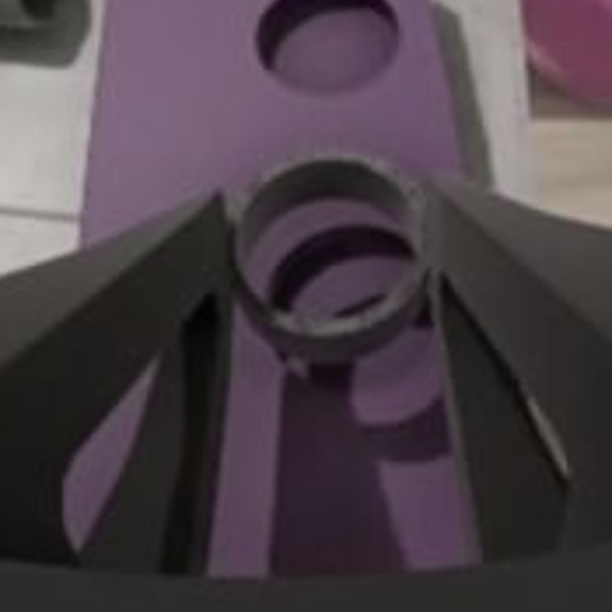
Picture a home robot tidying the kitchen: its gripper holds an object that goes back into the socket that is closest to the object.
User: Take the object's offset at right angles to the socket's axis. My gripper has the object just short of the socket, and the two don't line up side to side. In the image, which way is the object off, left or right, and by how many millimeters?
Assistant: Left, 2.4 mm
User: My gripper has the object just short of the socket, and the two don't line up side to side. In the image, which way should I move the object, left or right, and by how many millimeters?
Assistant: Right, 2.4 mm
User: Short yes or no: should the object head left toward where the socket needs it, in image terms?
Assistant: No
